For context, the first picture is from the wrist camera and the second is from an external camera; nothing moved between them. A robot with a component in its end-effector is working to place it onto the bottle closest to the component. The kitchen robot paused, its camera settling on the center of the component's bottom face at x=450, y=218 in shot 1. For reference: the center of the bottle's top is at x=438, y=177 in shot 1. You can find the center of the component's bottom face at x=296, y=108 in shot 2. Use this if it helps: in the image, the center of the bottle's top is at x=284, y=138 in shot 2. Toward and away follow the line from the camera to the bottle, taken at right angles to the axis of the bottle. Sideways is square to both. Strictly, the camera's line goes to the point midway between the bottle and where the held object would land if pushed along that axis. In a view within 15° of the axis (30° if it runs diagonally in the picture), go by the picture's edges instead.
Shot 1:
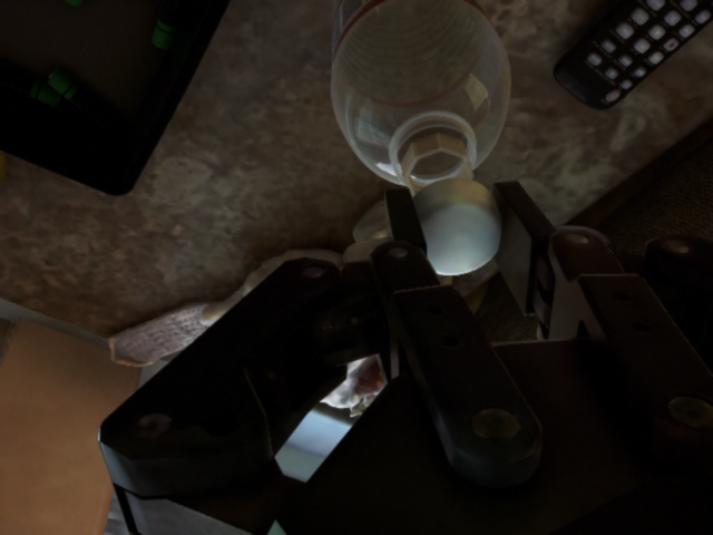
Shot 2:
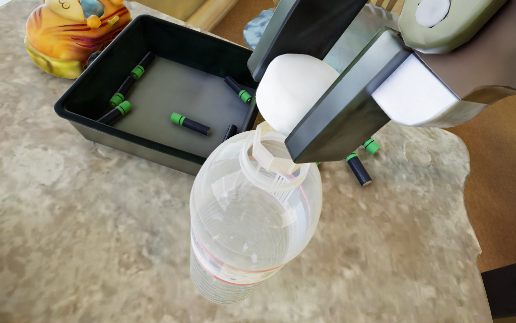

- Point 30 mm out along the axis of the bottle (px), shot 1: x=453, y=244
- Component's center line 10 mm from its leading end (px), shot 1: x=456, y=238
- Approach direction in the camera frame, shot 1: [-0.03, -0.71, 0.70]
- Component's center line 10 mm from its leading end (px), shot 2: x=312, y=83
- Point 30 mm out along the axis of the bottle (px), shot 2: x=313, y=73
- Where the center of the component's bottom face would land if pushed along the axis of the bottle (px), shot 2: x=281, y=142
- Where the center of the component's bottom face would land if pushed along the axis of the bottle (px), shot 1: x=441, y=180

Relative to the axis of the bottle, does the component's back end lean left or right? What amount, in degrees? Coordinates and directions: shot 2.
6° right

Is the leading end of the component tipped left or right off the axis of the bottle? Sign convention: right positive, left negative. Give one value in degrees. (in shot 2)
-6

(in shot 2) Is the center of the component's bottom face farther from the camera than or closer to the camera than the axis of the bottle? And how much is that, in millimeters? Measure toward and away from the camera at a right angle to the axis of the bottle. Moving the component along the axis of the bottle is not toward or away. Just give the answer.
1.8 mm closer

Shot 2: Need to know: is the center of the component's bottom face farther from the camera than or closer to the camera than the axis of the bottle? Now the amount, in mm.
1.8 mm closer

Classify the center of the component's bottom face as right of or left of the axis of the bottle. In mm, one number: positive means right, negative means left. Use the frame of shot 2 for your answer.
-0.3

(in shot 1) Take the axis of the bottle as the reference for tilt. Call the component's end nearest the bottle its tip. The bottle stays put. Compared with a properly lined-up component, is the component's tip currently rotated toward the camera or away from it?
The tip is rotated 7° away from the camera.

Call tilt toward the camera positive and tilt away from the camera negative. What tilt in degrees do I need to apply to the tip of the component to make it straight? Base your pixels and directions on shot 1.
+7°
